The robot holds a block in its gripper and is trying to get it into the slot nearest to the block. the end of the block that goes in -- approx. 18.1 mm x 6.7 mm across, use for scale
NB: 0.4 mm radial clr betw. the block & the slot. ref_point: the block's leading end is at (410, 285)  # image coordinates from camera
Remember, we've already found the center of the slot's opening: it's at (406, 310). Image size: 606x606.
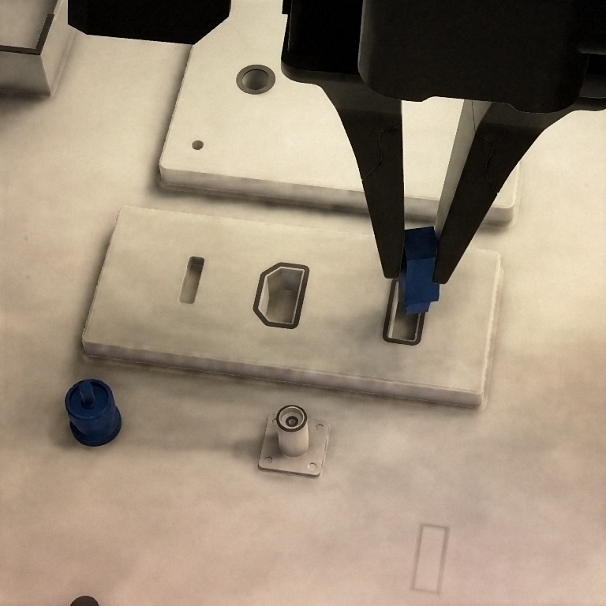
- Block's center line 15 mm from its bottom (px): (416, 261)
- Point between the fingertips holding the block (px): (418, 273)
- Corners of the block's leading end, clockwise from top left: (393, 258), (416, 255), (428, 311), (405, 314)
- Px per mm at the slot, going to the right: 3.5
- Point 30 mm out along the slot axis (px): (408, 251)
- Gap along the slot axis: 9.9 mm
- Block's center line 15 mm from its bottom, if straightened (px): (411, 255)
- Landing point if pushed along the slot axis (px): (410, 303)
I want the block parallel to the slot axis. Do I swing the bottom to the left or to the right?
Right
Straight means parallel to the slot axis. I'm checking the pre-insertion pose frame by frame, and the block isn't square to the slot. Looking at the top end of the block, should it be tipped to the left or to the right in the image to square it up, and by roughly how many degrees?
To the left, about 5°
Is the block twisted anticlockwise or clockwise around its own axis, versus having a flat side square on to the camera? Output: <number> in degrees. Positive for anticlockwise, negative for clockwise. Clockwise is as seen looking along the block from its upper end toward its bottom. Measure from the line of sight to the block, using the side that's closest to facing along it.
22
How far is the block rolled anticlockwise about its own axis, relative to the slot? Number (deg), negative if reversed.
19
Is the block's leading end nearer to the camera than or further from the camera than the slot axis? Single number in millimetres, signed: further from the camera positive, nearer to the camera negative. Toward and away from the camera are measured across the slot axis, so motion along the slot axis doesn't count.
2.3
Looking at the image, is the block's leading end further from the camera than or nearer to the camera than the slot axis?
Further
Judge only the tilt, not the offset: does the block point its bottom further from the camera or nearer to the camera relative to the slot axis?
Further
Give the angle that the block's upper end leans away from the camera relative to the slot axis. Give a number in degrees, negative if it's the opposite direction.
-7
